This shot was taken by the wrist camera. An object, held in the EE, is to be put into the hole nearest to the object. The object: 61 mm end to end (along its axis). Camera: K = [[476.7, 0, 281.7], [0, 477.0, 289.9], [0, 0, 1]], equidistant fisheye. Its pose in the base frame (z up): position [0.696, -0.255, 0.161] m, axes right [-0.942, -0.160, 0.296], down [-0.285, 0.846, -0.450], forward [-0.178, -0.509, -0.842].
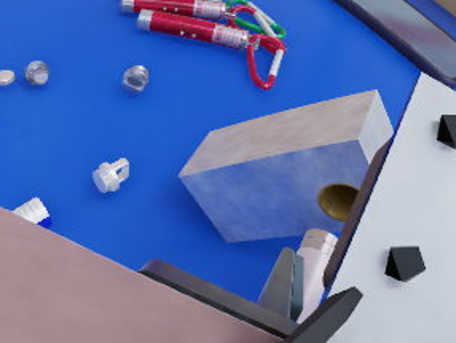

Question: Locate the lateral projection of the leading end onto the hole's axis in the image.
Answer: [338, 219]
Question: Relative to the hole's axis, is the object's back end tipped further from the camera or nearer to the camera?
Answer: further
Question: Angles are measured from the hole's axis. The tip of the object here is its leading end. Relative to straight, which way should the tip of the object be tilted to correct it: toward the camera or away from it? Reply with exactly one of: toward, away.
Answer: away
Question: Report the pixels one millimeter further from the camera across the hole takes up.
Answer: 2.1
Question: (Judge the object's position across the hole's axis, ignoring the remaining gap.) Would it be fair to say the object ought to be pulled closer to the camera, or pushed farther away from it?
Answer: pulled
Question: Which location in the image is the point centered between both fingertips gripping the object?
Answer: [305, 294]
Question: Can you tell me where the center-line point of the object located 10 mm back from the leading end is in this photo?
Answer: [313, 260]
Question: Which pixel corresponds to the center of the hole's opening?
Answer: [344, 203]
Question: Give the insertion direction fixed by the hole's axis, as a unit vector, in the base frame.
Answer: [-0.18, -0.98, 0.00]
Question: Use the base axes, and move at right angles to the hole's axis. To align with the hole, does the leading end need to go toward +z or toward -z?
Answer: +z
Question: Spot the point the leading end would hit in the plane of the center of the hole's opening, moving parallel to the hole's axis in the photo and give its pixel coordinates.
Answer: [330, 219]
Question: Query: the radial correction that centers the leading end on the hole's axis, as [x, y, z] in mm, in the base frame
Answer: [-0.8, 0.1, 10.2]
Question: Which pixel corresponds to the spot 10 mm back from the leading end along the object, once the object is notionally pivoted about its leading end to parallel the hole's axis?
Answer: [315, 257]
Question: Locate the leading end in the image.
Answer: [324, 235]
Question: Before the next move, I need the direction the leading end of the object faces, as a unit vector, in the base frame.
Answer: [-0.17, -0.96, 0.22]
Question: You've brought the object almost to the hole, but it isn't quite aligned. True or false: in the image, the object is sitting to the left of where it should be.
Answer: True
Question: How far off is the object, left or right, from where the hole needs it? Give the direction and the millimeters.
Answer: 2 mm left
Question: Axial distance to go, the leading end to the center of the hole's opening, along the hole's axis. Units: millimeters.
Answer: 7 mm
